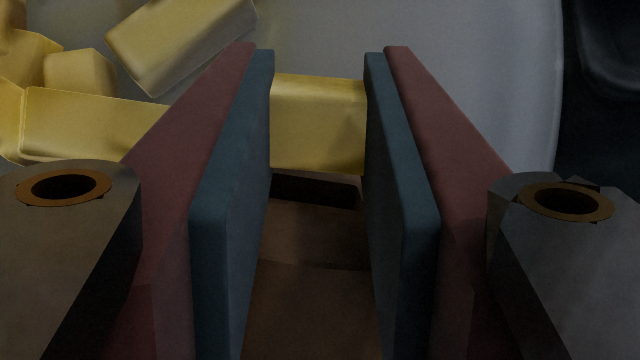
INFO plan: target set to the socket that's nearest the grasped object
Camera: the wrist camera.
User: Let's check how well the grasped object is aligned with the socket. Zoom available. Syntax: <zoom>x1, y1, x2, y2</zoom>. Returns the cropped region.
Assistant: <zoom>150, 10, 430, 290</zoom>
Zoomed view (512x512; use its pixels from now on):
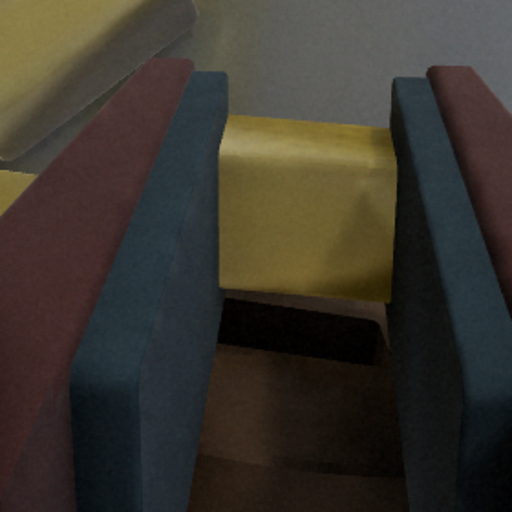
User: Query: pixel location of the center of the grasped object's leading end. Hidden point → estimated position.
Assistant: (292, 269)
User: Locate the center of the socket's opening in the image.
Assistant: (277, 327)
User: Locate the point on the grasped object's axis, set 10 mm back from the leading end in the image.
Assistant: (299, 159)
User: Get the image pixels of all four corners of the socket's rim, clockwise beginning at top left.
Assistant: (170, 289), (378, 320), (395, 369), (161, 335)
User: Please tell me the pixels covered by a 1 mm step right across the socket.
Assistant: 10.5
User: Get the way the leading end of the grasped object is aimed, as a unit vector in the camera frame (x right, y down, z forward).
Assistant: [-0.07, 0.92, 0.39]
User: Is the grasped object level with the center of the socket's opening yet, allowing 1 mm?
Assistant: no
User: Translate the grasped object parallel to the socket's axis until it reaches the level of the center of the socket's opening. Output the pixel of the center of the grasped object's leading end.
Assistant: (277, 353)
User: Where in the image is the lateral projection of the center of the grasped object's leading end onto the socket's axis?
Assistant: (290, 248)
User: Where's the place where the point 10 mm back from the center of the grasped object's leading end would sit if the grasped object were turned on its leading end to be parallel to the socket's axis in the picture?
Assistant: (311, 157)
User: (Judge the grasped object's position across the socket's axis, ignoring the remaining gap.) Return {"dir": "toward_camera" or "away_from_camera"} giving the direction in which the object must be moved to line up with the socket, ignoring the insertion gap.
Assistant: {"dir": "away_from_camera"}
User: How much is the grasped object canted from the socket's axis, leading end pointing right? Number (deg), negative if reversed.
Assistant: 6
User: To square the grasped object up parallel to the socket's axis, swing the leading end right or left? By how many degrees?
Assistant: left, 6 deg
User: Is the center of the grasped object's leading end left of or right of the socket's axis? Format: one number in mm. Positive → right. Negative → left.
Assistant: 0.4
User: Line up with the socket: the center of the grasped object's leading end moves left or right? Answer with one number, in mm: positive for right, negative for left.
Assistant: -0.4
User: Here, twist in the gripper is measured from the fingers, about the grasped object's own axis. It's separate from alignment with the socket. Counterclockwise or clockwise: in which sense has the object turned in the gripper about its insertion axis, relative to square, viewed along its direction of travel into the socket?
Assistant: Clockwise
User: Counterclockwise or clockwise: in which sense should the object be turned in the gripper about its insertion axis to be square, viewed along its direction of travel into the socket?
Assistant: Counterclockwise
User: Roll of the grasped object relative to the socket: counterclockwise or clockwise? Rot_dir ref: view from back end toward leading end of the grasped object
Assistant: clockwise
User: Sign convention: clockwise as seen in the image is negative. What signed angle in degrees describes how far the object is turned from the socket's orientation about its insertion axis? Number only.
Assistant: -6
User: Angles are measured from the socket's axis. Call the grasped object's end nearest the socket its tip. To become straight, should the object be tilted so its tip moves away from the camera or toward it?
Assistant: It should be tilted so its tip moves toward the camera.
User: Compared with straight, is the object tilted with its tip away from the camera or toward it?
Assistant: It's tilted with its tip away from the camera.
